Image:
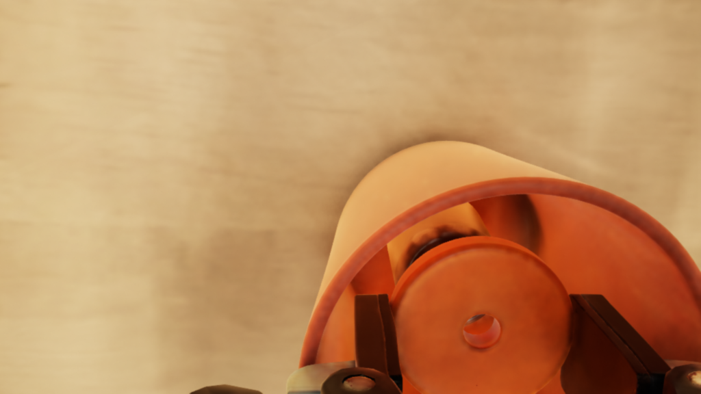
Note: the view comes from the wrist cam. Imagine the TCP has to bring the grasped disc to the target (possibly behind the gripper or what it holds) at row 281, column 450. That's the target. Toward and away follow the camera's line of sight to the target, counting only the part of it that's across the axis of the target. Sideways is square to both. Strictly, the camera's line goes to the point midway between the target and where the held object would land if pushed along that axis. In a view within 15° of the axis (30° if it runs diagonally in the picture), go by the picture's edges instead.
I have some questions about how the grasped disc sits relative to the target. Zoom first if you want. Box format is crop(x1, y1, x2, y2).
crop(280, 74, 600, 394)
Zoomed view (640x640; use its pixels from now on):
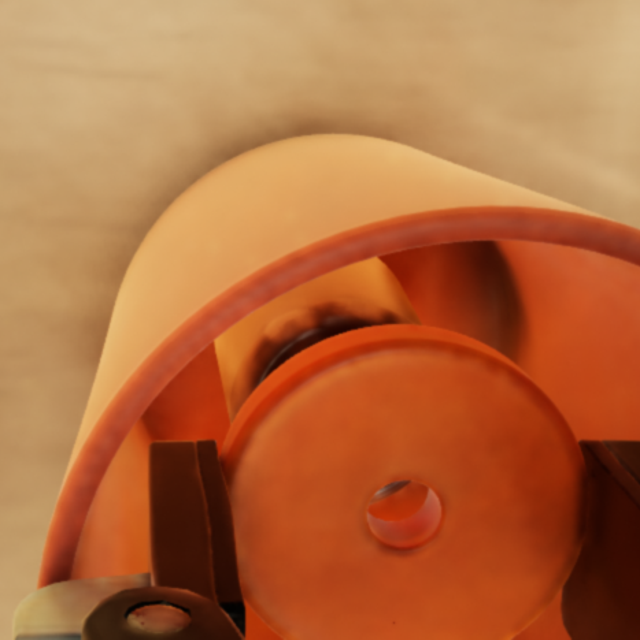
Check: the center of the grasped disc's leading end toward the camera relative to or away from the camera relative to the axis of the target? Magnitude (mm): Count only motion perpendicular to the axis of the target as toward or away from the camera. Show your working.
Leading end at (391, 486), target at (342, 415)
Gap along the axis ≈ 27.3 mm
Pushed straight on, it lands at (351, 392)
Its miss has a component of 17.3 px toward the camera
Scale that way ≈ 7.61 px/mm
Offset = 17.3 / 7.61 = 2.3 mm
Final answer: Toward, 2.3 mm
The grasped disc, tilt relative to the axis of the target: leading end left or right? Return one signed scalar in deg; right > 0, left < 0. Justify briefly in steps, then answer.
Leading end at (391, 486)
10 mm back along its center line: (411, 525)
If it were straight, that would be at (410, 528)
The difference has a component of 2.0 px right
At about 10.12 px/mm, that's 2.0 / 10.12 = 0.2 mm
Its rear end leans asin(0.2 / 10) = 1° that way, so its leading end points left
Final answer: -1
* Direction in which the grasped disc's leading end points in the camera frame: [-0.04, -0.25, 0.97]
